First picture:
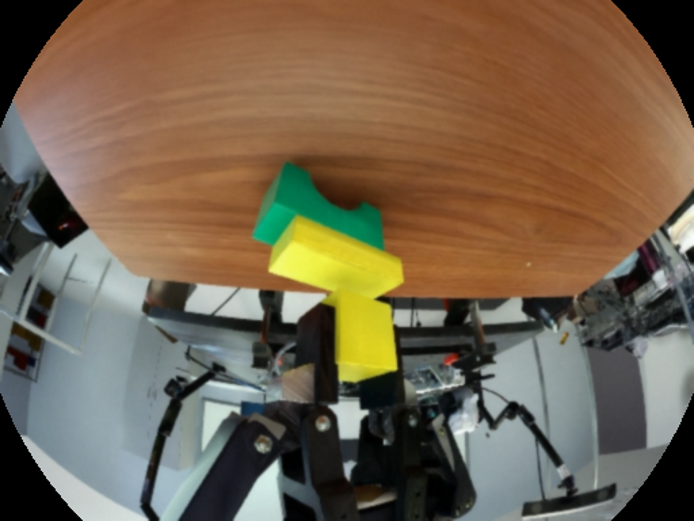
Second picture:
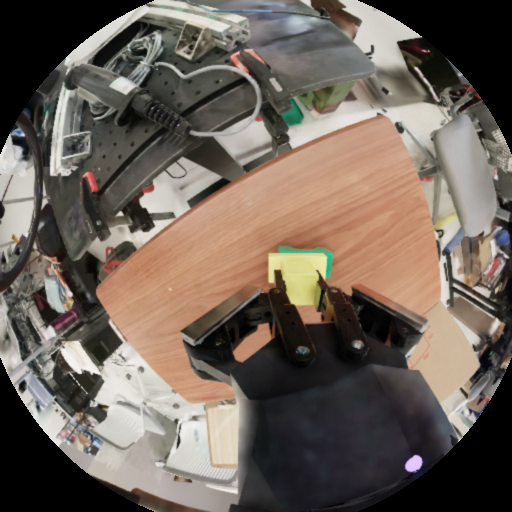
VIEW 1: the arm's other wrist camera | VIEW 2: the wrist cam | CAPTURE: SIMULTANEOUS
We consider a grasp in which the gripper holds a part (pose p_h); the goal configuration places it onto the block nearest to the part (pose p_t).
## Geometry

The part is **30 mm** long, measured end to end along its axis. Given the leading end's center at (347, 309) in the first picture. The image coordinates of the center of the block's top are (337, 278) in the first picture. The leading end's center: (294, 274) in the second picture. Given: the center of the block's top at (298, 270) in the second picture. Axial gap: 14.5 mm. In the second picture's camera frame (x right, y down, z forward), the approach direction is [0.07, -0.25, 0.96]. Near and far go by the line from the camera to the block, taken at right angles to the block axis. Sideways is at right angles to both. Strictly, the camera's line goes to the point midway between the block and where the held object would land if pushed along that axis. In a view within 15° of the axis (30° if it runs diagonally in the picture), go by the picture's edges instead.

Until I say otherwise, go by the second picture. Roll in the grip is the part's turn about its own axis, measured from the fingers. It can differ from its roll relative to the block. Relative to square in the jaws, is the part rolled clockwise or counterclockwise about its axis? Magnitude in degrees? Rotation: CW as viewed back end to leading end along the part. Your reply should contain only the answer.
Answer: 0°
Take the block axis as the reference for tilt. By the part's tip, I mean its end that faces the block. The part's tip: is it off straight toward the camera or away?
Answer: Toward, by 5°.
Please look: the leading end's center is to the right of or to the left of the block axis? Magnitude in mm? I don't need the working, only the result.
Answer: Left, 5 mm
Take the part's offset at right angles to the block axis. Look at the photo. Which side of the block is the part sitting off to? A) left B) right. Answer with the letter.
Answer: A
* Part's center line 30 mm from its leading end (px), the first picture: (348, 374)
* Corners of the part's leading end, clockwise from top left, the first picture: (304, 313), (337, 286), (391, 304), (353, 326)
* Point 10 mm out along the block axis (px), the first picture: (337, 297)
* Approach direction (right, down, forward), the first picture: [0.00, -0.84, 0.55]
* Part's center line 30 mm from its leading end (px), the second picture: (299, 290)
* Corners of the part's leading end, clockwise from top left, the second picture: (279, 260), (310, 260), (307, 288), (278, 288)
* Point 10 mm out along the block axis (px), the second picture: (299, 273)
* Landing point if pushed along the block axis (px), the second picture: (292, 270)
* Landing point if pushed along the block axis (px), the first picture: (347, 281)
